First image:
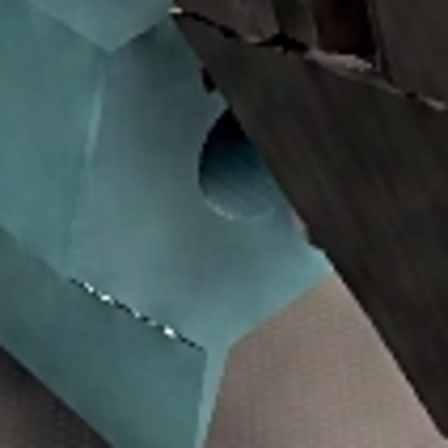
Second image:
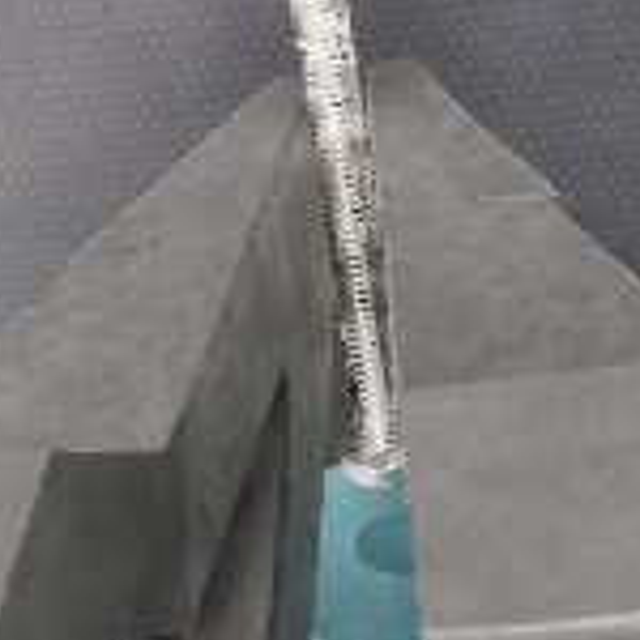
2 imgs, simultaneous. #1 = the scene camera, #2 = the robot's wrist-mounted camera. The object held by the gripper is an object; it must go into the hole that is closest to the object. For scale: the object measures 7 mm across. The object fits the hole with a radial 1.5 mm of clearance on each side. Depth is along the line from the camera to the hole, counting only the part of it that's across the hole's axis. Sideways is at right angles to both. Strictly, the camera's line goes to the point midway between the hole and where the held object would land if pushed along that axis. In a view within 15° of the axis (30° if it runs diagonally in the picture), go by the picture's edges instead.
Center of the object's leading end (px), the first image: (319, 191)
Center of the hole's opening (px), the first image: (257, 153)
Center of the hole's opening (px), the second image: (420, 538)
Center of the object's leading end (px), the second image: (389, 473)
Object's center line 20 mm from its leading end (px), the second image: (354, 239)
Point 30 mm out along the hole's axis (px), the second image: (365, 174)
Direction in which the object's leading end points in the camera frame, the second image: [0.12, 0.90, 0.41]
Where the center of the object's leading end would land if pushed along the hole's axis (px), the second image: (398, 531)
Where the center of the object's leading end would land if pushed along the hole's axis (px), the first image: (275, 164)
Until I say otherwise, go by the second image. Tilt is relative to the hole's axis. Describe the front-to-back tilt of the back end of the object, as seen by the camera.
Leaning toward the camera
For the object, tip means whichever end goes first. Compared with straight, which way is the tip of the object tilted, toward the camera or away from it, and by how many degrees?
Away from the camera, 3°
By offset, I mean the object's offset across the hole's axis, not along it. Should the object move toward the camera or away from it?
toward
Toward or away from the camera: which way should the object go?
Toward the camera
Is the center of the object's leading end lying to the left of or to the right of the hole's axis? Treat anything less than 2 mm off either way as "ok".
ok
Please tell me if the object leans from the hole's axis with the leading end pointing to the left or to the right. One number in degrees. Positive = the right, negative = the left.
0
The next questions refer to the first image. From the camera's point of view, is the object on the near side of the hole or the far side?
The far side.
